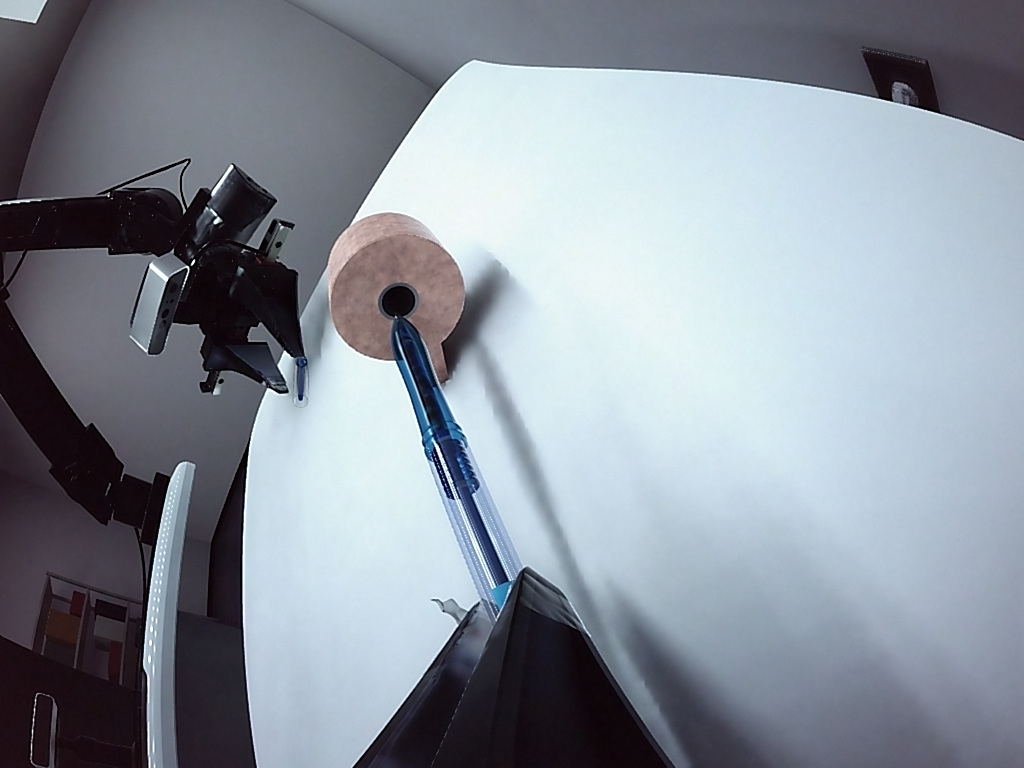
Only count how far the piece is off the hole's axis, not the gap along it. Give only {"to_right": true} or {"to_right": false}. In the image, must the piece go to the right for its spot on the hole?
{"to_right": true}
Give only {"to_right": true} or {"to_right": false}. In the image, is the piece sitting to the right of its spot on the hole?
{"to_right": false}
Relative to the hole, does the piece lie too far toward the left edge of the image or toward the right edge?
It lies too far toward the left edge.
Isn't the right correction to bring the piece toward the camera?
Yes
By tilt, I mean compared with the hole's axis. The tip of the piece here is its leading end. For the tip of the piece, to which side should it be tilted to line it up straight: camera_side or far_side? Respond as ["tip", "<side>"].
["tip", "far_side"]
